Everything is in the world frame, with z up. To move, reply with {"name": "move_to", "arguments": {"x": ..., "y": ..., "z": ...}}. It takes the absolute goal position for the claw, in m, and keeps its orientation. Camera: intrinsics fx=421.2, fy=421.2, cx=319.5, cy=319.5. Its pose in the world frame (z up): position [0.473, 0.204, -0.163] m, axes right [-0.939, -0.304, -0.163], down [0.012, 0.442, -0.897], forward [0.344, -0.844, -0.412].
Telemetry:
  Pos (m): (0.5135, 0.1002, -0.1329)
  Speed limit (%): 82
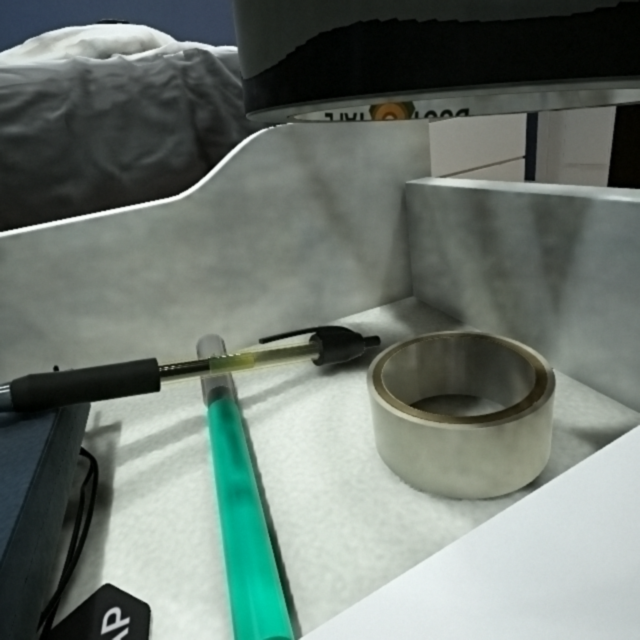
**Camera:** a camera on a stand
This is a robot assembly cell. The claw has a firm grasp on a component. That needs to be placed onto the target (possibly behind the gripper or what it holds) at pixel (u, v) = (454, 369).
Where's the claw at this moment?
(0.5135, 0.1002, -0.1329)
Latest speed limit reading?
82%
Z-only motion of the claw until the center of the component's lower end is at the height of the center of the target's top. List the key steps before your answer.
Now at (0.5135, 0.1002, -0.1329)
Move by (0.0000, 0.0000, -0.0626)
x: 0.5135 + 0.0000 = 0.5135
y: 0.1002 + 0.0000 = 0.1002
z: -0.1329 - 0.0626 = -0.1955
=> {"name": "move_to", "arguments": {"x": 0.5135, "y": 0.1002, "z": -0.1955}}
